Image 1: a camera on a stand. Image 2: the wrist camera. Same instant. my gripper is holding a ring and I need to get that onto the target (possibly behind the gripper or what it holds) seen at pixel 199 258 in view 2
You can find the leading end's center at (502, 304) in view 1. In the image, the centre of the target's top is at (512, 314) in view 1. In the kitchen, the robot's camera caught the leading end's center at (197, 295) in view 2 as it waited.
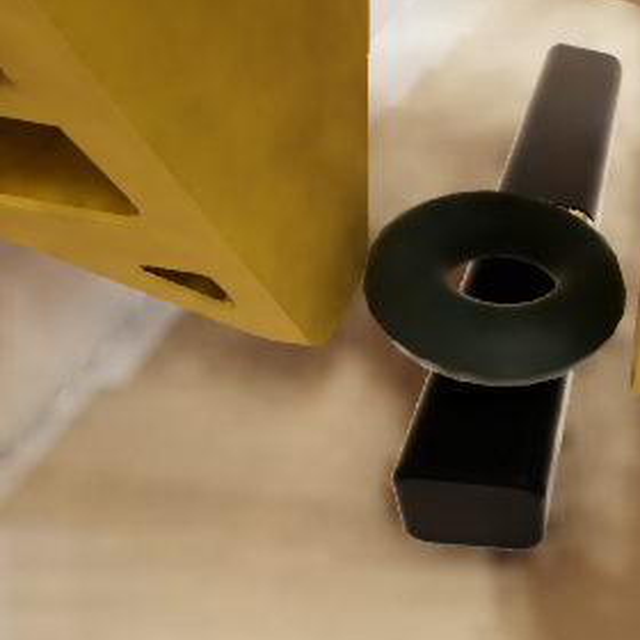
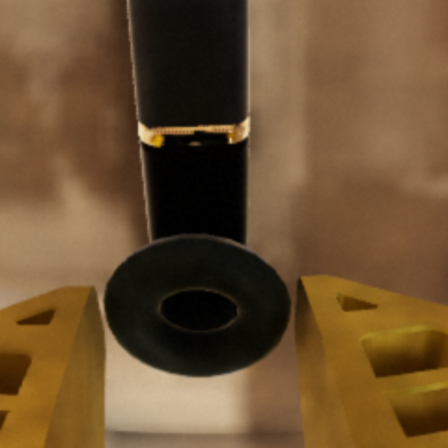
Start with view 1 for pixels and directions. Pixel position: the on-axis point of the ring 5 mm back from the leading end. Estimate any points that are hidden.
(502, 268)
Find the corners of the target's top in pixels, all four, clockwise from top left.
(493, 194), (592, 211), (538, 485), (390, 470)
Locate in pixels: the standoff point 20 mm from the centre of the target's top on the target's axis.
(510, 165)
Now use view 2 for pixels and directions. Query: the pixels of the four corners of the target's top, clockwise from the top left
(141, 131), (246, 127), (243, 350), (163, 352)
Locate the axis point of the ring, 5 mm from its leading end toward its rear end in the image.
(198, 320)
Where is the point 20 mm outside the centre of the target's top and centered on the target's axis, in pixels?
(202, 365)
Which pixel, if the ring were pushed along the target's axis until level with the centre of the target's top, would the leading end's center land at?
(197, 273)
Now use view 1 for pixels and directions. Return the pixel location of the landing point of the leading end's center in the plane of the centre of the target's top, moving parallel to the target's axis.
(503, 333)
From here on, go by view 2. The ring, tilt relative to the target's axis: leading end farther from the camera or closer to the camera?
farther
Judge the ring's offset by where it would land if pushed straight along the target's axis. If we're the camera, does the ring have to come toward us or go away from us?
toward us
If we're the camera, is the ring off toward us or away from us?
away from us
